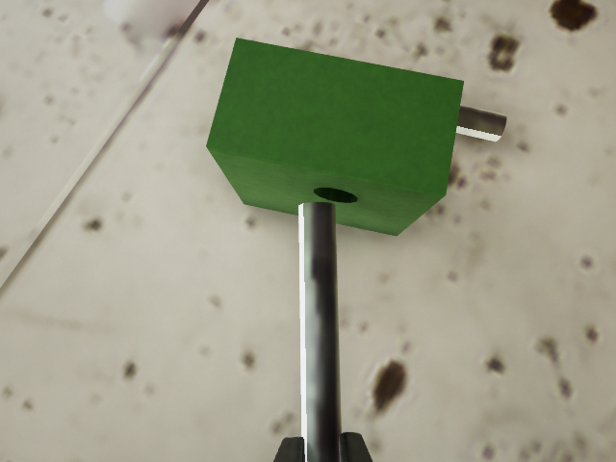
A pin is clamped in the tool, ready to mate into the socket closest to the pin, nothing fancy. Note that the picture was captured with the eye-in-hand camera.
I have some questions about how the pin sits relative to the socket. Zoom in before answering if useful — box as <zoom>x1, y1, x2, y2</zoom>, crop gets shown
<zoom>220, 140, 430, 350</zoom>
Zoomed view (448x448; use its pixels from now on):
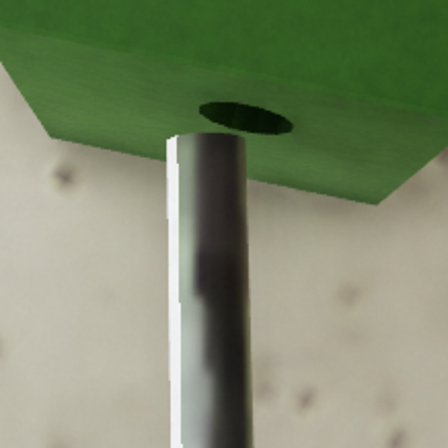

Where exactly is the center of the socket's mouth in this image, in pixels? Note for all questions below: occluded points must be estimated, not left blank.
(245, 118)

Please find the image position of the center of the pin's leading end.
(206, 141)

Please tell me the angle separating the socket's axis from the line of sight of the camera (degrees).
74

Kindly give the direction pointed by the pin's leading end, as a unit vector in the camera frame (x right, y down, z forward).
[-0.02, -0.99, 0.17]

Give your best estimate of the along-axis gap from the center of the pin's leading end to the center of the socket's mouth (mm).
4.9

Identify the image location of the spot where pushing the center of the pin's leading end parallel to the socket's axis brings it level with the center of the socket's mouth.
(214, 101)

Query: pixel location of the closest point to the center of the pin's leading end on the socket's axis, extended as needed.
(237, 157)

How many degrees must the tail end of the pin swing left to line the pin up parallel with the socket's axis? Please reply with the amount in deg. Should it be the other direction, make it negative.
13

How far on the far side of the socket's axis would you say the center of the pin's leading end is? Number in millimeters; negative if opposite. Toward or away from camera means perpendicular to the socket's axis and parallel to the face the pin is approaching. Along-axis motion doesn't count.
-4.4

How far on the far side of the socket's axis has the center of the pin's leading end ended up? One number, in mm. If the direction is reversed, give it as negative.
-4.4

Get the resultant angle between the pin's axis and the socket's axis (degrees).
13
